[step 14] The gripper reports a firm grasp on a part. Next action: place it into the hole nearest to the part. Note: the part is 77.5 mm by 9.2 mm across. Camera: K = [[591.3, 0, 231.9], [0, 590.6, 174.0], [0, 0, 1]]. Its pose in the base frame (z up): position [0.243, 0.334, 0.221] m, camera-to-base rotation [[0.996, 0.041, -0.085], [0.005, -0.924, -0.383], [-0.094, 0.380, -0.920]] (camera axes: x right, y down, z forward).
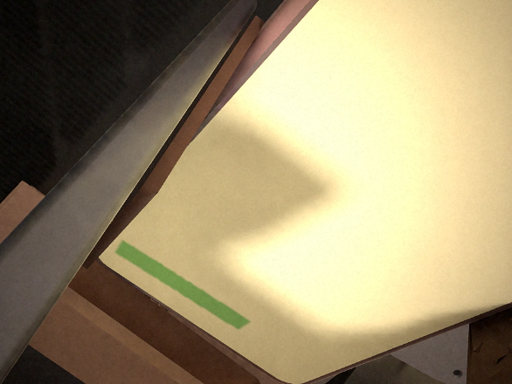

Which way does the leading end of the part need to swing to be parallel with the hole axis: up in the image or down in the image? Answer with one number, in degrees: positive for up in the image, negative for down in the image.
-1
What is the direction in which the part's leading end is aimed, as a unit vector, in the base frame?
[-0.55, -0.72, -0.42]
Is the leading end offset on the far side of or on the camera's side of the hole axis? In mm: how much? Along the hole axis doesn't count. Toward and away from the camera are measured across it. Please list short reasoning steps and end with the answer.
Leading end at (192, 313), hole at (155, 325)
Gap along the axis ≈ 10.1 mm
Pushed straight in, it lands at (174, 327)
Its miss has a component of 14.3 px away from the camera
Scale that way ≈ 2.64 px/mm
Offset = 14.3 / 2.64 = 5.4 mm
So: far side, 5.4 mm
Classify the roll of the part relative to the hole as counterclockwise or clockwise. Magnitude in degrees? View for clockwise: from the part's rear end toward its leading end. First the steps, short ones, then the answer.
Across its leading end, its midline runs from (95, 249) to (282, 374)
Matched to the hole, that would run from (96, 246) to (282, 376)
So it's rolled about 1° counterclockwise
So: counterclockwise, 1 degree
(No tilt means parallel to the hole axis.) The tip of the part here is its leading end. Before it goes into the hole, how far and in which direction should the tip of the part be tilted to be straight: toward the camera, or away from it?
8° toward the camera
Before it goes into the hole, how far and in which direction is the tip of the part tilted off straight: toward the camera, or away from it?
8° away from the camera
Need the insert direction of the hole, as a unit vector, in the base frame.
[-0.62, -0.73, -0.29]
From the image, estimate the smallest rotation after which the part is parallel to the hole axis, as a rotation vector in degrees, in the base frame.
[-5, 6, -2]
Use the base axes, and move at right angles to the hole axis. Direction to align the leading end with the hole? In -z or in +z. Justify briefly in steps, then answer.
Move down in the image ≈ -3.5 mm, along [0.62, -0.68, 0.38]
Move away from the camera ≈ -5.4 mm, along [0.48, -0.05, -0.88]
z: -3.5 × 0.38 + -5.4 × -0.88 = 3.4 mm
So: +z
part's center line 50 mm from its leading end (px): (291, 246)
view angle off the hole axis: 38 degrees
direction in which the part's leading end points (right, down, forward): [-0.52, 0.48, 0.71]
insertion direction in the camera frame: [-0.59, 0.54, 0.60]
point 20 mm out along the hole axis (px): (192, 298)
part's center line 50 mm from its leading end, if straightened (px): (305, 233)
